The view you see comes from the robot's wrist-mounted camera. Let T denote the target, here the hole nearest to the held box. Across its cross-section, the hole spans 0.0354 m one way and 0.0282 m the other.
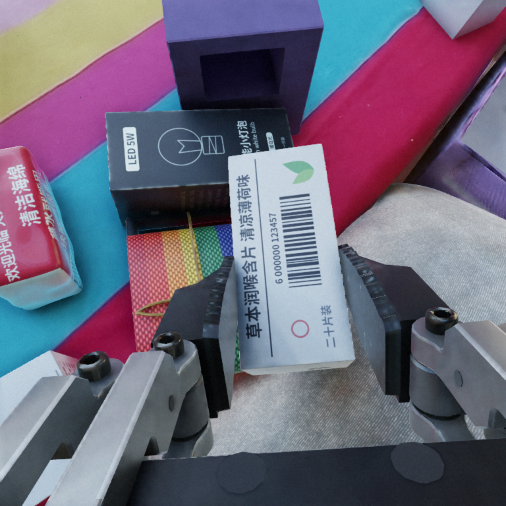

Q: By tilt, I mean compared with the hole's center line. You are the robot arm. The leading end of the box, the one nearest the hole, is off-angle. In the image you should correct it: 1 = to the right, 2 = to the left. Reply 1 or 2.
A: 2

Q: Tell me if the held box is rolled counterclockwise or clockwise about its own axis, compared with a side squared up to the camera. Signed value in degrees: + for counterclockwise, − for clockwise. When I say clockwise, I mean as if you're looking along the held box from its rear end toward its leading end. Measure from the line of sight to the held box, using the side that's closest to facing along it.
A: 1

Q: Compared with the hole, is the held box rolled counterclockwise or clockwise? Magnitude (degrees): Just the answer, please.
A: 9° counterclockwise

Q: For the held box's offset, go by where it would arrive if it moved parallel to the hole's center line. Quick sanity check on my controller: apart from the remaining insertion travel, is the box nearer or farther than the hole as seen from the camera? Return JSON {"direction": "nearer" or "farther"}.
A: {"direction": "nearer"}

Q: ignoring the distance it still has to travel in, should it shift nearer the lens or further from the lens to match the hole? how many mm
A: further from the lens, 7.8 mm

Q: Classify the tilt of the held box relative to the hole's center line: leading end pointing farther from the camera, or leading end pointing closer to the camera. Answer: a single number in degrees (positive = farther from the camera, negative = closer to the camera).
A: 4

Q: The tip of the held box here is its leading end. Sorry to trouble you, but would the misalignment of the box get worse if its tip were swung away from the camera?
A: Yes

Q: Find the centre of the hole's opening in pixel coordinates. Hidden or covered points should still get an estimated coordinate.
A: (242, 76)

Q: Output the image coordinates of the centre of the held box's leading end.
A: (276, 168)

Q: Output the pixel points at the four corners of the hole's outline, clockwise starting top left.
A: (199, 55), (285, 46), (279, 94), (205, 102)

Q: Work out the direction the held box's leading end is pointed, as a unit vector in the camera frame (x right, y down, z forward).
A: [-0.07, -0.93, 0.35]

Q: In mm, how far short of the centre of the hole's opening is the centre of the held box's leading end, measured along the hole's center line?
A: 51.8 mm

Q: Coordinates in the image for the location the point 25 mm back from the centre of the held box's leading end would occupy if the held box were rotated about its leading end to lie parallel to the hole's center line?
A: (288, 229)

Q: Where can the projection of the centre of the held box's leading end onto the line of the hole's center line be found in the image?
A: (260, 181)

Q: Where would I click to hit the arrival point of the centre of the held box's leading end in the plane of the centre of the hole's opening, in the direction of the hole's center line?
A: (256, 59)
